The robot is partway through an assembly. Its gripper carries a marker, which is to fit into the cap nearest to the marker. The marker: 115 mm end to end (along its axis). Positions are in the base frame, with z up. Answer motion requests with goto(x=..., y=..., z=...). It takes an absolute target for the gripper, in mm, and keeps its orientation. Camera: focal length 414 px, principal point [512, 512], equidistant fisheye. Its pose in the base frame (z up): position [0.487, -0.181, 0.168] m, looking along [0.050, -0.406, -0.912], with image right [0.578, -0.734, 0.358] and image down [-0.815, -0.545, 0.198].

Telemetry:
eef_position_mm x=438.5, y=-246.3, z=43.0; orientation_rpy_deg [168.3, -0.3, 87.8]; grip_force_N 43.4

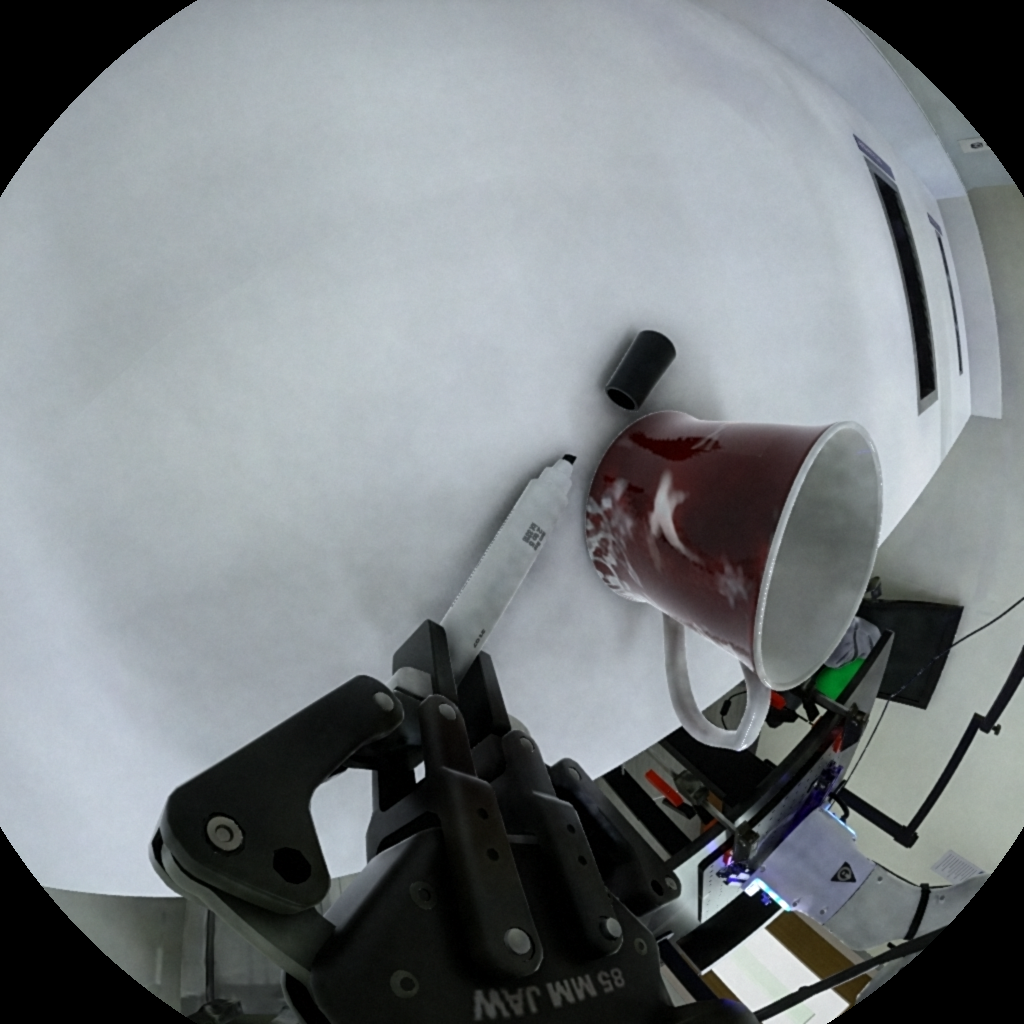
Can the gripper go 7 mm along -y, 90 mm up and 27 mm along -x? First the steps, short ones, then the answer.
Now at x=438.5, y=-246.3, z=43.0
Move by x=-27.0, y=-7.0, z=90.0
x: 438.5 - 27.0 = 411.5
y: -246.3 - 7.0 = -253.3
z: 43.0 + 90.0 = 133.0
Answer: goto(x=411.5, y=-253.3, z=133.0)

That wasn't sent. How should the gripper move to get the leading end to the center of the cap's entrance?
goto(x=468.6, y=-247.3, z=48.7)
